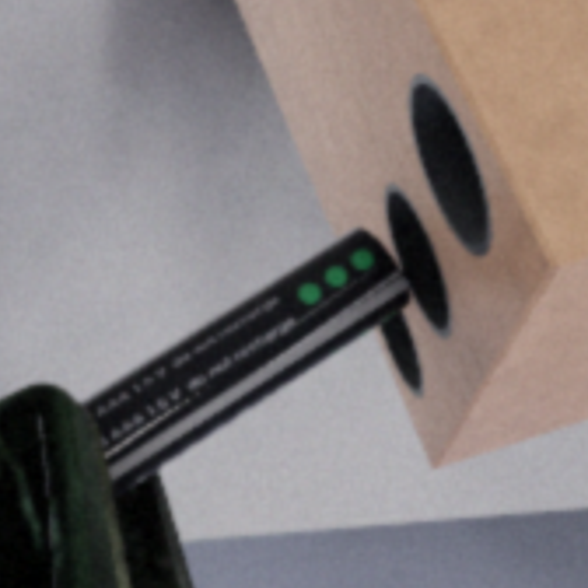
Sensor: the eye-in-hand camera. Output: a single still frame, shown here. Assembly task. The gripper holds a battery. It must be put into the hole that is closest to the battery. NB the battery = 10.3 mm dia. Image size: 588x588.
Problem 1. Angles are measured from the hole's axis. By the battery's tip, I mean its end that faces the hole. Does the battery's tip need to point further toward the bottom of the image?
Yes
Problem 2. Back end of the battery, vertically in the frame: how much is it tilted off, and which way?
14.3°, down
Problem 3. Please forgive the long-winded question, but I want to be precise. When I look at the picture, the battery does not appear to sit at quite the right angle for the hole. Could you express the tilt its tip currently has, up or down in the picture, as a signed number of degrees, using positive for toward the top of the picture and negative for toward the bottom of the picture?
+14.3°
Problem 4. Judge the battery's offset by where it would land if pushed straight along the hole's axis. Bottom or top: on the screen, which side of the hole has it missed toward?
top
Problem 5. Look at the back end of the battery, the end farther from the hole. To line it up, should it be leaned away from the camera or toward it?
Away
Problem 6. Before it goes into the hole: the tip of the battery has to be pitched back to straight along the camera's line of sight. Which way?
Toward the lens
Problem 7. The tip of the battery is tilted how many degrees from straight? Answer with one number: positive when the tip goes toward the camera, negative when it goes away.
-5.2°
